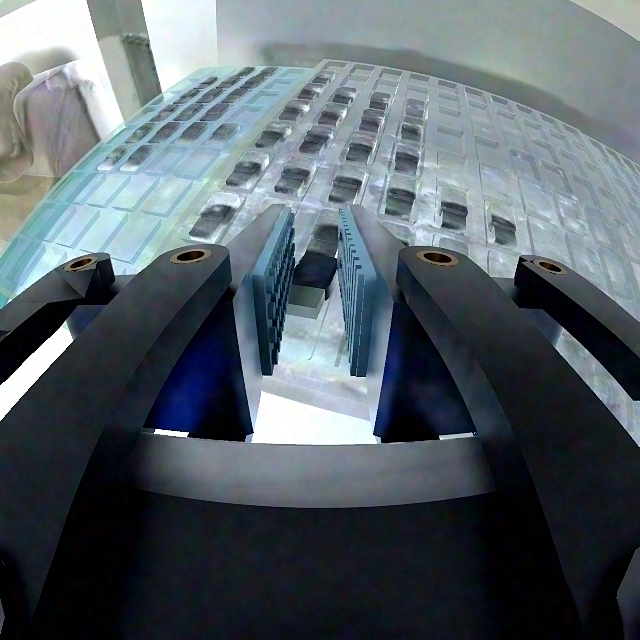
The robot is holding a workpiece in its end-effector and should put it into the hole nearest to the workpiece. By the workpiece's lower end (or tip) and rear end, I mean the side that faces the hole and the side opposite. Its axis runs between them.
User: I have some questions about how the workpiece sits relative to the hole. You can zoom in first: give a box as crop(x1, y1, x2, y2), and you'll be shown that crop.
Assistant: crop(220, 210, 390, 380)
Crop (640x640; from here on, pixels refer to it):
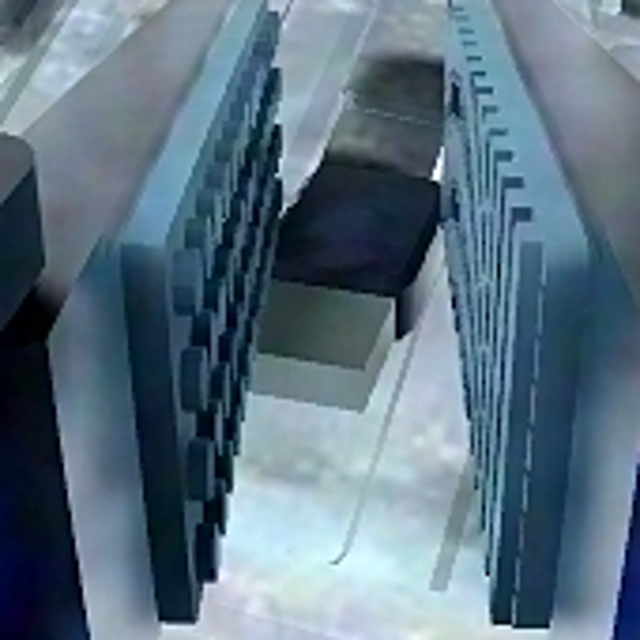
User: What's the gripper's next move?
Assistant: Tilt the workpiece's rear end 20° toward the camera, pivoting on its lower end. Shift the workpiece 0.5 cm left and 0.2 cm toward the camera. Then slide it straight in.
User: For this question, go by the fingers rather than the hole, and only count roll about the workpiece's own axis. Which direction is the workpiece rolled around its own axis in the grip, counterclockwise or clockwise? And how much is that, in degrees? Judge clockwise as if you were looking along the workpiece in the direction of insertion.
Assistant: 15° clockwise
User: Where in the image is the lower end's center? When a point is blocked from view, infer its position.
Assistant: (342, 311)
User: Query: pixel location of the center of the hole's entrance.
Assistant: (298, 377)
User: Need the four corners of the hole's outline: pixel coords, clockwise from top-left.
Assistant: (259, 218), (442, 260), (344, 566), (138, 509)
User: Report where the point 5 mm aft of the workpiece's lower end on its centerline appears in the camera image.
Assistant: (341, 266)
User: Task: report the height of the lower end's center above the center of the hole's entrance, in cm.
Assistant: 0.8
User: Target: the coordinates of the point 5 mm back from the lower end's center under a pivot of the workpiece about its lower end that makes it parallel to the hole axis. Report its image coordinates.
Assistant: (342, 280)
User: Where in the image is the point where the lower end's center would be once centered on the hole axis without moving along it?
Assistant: (294, 334)
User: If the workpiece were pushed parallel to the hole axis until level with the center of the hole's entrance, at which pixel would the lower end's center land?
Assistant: (344, 356)
